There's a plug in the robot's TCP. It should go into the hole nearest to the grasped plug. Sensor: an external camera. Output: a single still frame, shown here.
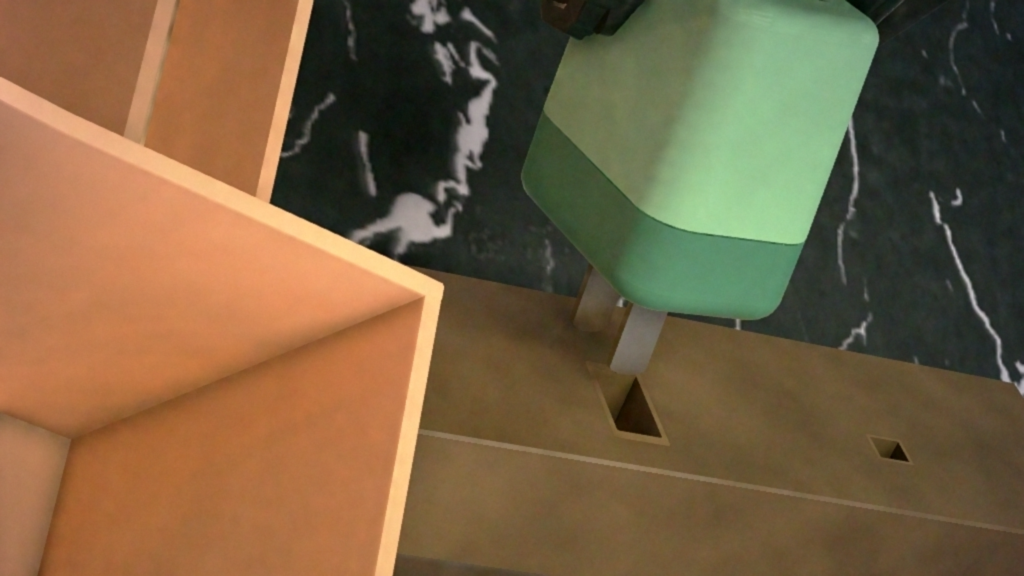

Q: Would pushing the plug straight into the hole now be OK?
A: Not yet. Swing the plug's rear end 4° right and 6° to the near side, pivoting on its leading end. Twist it 10° clockwise, as seen from its rear end. Move the plug 6 mm right and 4 mm to the near side. Then guide it straight in.
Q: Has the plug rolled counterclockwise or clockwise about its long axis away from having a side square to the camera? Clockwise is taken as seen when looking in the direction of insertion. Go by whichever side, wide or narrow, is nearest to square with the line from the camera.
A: counterclockwise
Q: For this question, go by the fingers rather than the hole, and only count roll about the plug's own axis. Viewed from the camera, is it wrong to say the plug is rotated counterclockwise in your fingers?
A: No
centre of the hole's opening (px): (626, 402)
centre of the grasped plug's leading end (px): (604, 351)
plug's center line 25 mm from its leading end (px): (661, 198)
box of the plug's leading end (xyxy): [565, 325, 643, 377]
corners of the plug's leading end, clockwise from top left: (565, 325), (601, 329), (643, 377), (607, 374)
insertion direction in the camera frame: [-0.34, 0.81, 0.47]
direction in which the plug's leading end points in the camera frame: [-0.31, 0.88, 0.37]
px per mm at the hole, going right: 6.9
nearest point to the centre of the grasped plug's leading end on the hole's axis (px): (637, 380)
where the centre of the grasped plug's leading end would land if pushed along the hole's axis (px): (594, 372)
